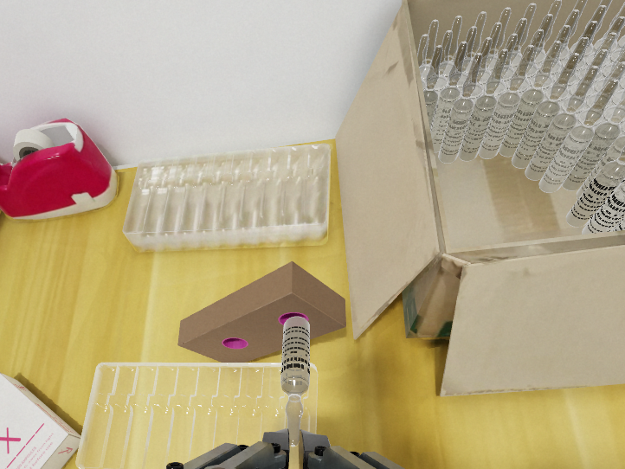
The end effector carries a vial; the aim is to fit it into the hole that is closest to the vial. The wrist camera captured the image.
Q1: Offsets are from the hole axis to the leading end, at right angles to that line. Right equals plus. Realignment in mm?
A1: -2.3 mm

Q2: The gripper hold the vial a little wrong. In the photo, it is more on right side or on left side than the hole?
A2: Right side

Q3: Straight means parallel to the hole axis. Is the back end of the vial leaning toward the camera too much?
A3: Yes

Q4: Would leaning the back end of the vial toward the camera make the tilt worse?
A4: Yes
